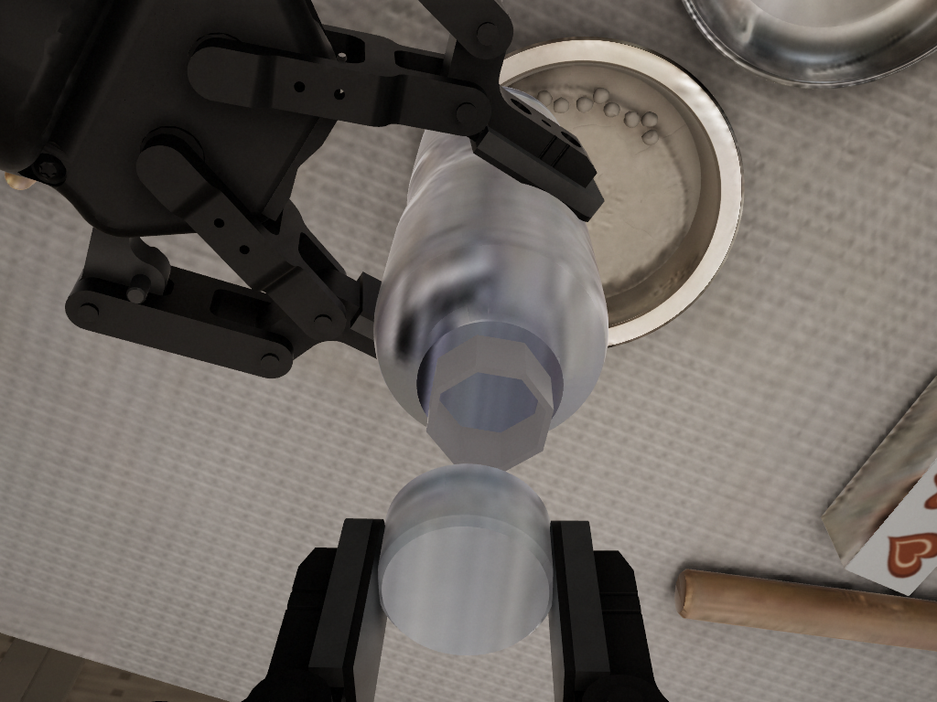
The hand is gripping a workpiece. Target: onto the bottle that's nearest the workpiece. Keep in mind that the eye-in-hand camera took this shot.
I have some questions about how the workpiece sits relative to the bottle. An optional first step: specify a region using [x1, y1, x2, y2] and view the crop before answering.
[280, 280, 660, 660]
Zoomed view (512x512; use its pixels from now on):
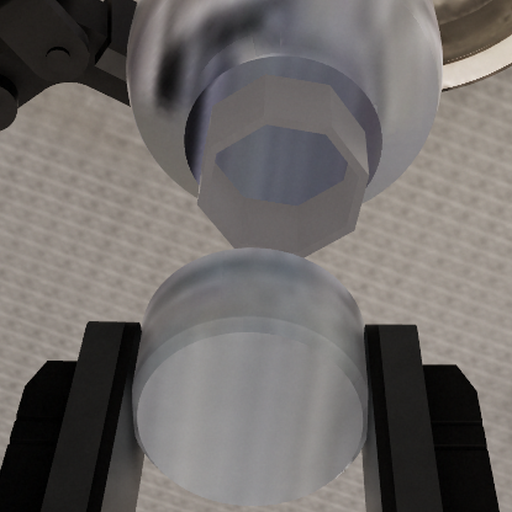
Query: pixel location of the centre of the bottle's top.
x=281, y=190
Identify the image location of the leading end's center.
x=253, y=340
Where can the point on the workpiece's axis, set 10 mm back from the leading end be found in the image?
x=251, y=388
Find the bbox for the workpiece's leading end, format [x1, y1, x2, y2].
[141, 248, 365, 426]
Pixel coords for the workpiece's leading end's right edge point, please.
x=365, y=345
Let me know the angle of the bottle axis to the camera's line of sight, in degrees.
33
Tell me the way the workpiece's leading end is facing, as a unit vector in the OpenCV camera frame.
[0.03, -0.47, 0.88]
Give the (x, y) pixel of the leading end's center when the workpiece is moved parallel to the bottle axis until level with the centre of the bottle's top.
x=257, y=253
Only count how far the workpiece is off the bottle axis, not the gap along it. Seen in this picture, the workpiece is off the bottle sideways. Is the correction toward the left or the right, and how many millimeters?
Toward the right, 3.2 mm
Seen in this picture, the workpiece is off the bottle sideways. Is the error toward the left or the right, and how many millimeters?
Toward the left, 3.2 mm
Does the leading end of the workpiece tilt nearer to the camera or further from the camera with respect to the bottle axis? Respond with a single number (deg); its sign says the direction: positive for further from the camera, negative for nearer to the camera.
1
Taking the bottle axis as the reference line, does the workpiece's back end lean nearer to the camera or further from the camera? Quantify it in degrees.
1 degree nearer
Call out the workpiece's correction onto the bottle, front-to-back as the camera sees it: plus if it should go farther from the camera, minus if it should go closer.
-11.7 mm
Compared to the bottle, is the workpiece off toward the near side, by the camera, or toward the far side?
Toward the far side, 11.7 mm.
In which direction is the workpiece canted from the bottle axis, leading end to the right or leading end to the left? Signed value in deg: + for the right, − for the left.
0
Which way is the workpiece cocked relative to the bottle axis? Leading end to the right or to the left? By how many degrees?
0 degrees
